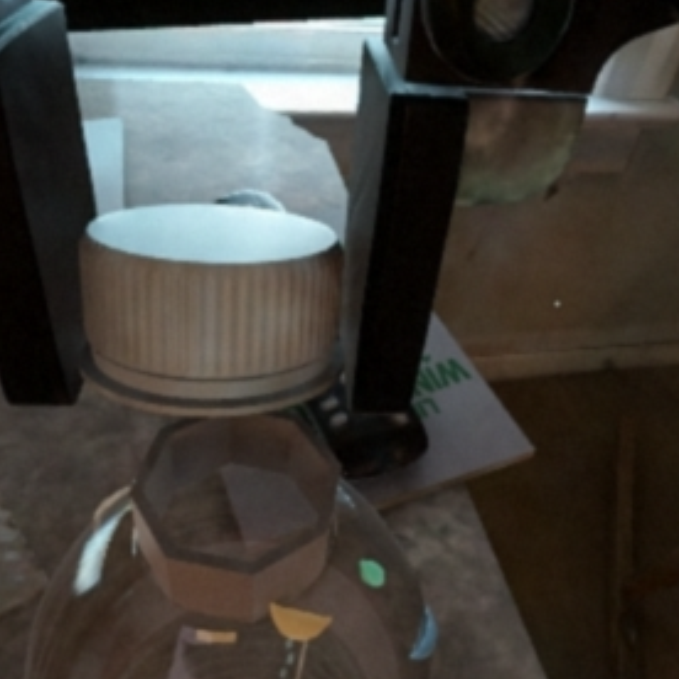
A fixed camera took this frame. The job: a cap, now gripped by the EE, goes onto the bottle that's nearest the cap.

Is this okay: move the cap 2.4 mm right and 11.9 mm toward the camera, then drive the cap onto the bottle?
Not yet. Tilt the cap's upper end 21.4° toward the camera, pivoting on its lower end. Then make that move, and guide it straight on.
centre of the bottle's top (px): (239, 478)
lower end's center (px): (217, 357)
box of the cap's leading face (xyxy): [79, 313, 344, 418]
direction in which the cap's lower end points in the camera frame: [-0.09, 0.92, 0.39]
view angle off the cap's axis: 66.1°
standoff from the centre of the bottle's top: 8.2 mm
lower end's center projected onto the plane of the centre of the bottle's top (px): (218, 402)
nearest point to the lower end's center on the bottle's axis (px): (240, 434)
